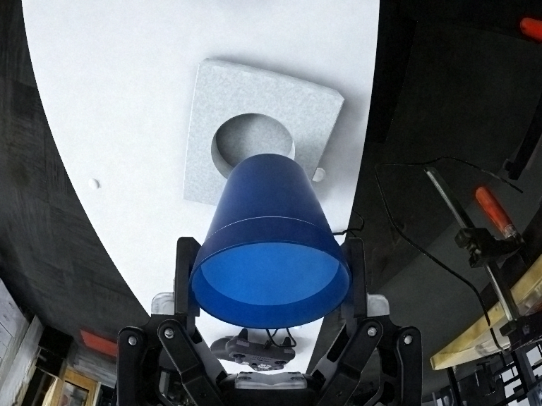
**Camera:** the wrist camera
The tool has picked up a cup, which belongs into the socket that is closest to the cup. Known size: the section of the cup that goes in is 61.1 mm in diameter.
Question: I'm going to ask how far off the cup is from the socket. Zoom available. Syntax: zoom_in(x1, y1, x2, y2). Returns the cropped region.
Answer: zoom_in(90, 0, 390, 300)
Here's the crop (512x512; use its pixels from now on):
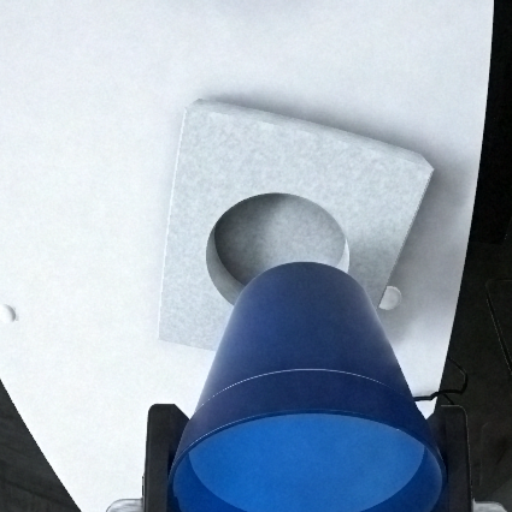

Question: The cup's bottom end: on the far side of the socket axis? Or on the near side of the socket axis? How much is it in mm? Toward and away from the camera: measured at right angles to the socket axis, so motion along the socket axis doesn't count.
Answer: 14 mm to the far side

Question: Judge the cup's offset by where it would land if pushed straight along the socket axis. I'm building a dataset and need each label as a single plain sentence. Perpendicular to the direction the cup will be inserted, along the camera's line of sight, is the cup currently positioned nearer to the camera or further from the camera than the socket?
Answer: It is positioned further from the camera.

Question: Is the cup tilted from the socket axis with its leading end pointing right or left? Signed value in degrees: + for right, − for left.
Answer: -1
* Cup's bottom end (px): (303, 321)
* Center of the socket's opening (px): (277, 260)
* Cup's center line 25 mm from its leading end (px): (304, 361)
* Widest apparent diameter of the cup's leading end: 139 px
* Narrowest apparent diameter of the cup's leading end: 113 px
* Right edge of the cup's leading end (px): (372, 324)
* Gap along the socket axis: 24 mm
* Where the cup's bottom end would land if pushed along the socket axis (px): (303, 290)
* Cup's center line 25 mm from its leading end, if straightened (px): (303, 361)
